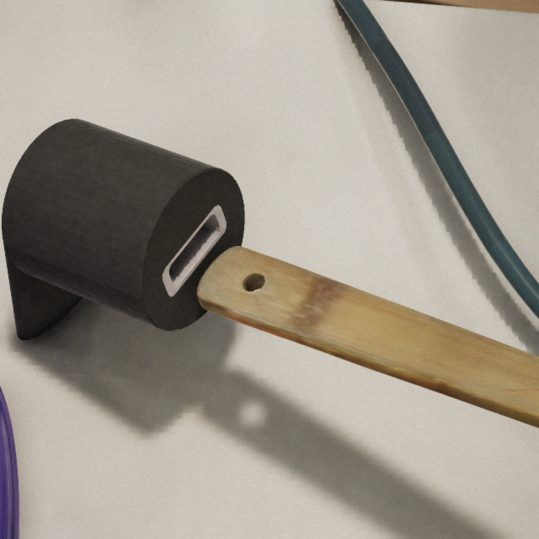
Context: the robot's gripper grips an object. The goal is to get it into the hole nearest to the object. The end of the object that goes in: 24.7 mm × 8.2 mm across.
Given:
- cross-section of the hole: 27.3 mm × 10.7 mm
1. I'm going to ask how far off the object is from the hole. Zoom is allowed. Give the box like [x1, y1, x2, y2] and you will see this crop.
[130, 140, 430, 440]
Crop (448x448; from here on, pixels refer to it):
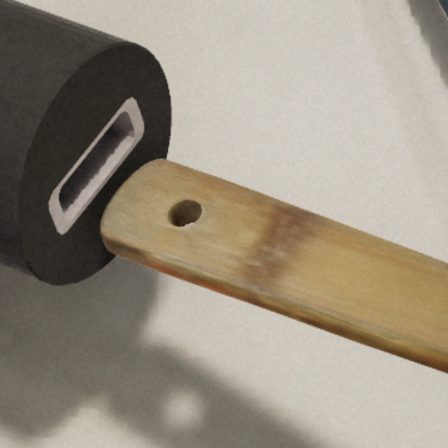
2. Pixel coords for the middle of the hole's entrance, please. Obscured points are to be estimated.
(97, 165)
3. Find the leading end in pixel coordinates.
(119, 199)
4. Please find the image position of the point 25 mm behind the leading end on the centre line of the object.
(209, 233)
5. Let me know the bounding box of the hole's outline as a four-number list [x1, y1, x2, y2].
[55, 106, 137, 224]
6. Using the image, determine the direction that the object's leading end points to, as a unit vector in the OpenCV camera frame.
[-0.81, -0.29, 0.51]
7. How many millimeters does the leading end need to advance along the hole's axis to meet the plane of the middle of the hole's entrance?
3.3 mm
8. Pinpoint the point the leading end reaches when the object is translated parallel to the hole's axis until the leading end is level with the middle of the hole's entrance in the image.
(107, 194)
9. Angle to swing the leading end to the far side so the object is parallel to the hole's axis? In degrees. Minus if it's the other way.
-0.8
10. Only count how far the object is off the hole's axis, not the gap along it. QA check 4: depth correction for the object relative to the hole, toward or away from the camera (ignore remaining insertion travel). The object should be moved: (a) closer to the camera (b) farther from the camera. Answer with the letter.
a
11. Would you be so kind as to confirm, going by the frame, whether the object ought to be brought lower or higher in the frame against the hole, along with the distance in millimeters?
Higher, 5.2 mm
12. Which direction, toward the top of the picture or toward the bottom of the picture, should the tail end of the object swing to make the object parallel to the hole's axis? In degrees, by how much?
0.8° down
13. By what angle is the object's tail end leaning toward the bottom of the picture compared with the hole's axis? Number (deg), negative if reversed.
-0.8
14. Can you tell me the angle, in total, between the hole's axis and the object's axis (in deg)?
1.1
